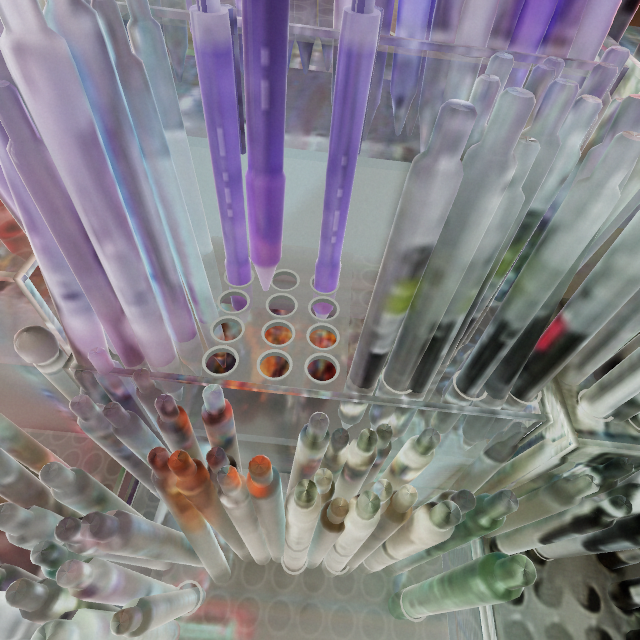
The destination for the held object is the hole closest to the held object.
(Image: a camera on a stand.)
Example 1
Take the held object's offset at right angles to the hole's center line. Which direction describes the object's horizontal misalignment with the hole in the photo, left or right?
Left

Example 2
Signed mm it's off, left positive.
5 mm

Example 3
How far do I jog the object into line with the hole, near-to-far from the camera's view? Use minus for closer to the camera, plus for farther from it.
-1 mm

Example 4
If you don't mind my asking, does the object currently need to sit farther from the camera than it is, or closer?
closer

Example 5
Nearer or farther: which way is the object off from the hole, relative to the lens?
Farther

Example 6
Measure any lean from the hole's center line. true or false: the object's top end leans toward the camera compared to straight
false
